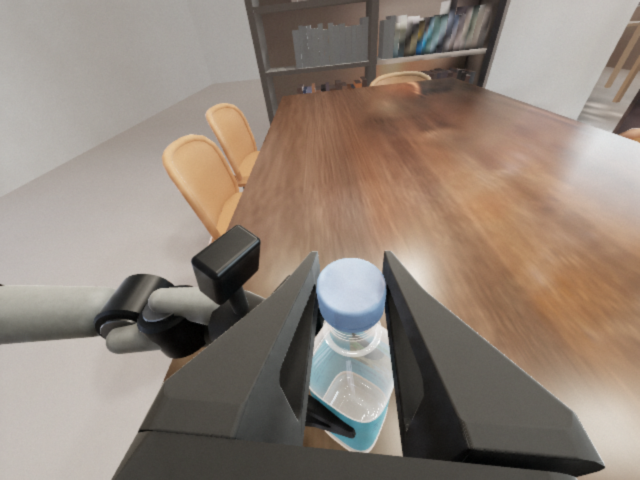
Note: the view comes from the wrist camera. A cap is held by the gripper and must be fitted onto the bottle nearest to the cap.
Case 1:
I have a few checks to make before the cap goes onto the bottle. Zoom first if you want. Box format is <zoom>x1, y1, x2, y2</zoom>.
<zoom>300, 250, 430, 380</zoom>
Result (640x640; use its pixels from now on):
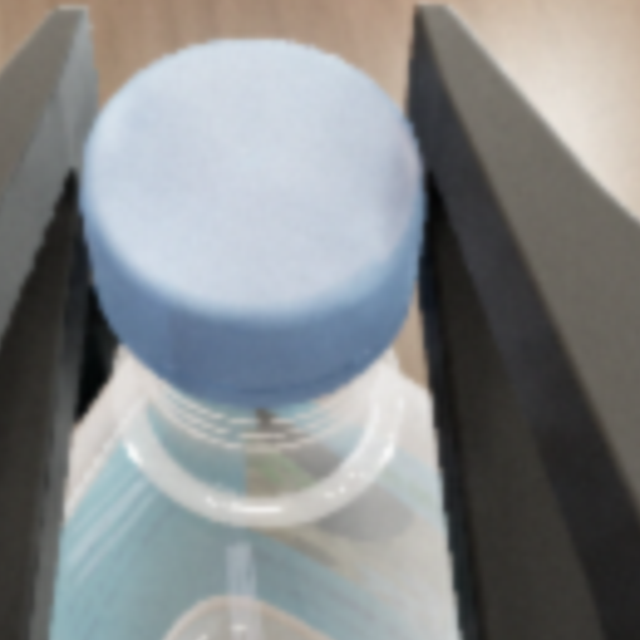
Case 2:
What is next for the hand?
Swing the cap's rear end 5.2° to the far side, pivoting on its bottom. Shift the cap 2.3 mm to the far side. Then guide it straight on.
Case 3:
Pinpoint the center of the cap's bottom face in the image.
(251, 256)
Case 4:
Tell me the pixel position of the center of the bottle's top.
(254, 298)
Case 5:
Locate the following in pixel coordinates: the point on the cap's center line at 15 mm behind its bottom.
(249, 167)
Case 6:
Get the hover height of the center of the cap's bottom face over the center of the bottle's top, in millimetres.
10.4 mm
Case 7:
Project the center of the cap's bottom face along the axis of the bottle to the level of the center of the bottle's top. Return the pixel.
(253, 318)
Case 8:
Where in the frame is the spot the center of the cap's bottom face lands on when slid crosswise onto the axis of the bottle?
(253, 236)
